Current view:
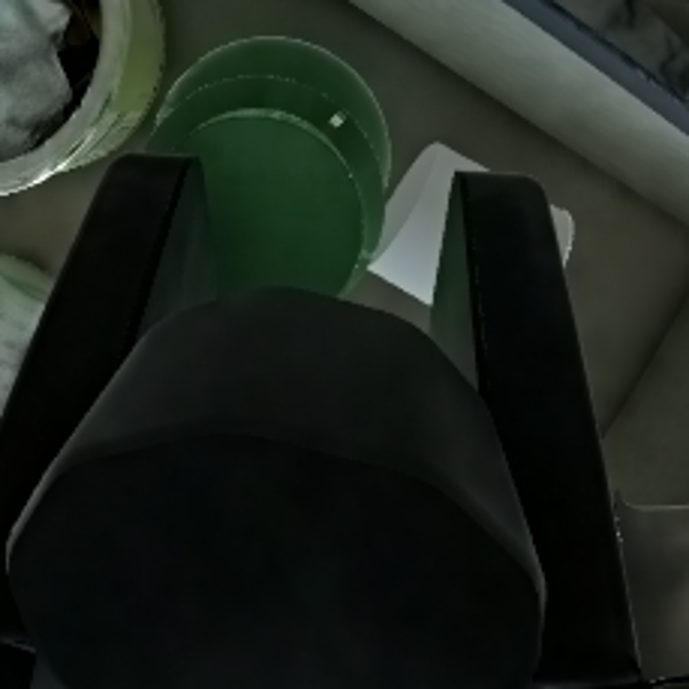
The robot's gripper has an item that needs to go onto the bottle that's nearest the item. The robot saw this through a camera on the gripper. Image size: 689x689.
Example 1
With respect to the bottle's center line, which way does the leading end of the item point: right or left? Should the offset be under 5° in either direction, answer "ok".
right
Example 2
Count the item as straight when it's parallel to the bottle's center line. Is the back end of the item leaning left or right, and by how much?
Left, 7°
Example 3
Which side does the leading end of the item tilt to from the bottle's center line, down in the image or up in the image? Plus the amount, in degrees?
up, 6°
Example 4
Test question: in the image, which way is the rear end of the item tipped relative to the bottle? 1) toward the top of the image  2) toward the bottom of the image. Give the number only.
2
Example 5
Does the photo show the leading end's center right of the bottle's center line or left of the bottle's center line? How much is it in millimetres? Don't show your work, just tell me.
right, 3 mm
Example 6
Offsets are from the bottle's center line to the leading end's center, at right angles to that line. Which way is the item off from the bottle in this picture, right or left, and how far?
Right, 3 mm
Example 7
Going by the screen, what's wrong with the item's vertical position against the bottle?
It's low
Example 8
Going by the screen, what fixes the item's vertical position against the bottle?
Bring it higher
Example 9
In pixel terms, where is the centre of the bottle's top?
(251, 228)
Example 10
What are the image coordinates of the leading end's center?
(296, 467)
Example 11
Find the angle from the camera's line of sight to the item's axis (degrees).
34°
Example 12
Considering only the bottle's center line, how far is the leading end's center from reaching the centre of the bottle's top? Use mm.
Hard to tell when looking along the axis: probably 24 to 35 mm. A side view would help.
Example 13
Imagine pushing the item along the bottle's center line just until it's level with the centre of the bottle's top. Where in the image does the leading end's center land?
(291, 328)
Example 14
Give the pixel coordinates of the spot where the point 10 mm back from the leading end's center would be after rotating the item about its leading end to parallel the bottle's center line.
(301, 566)
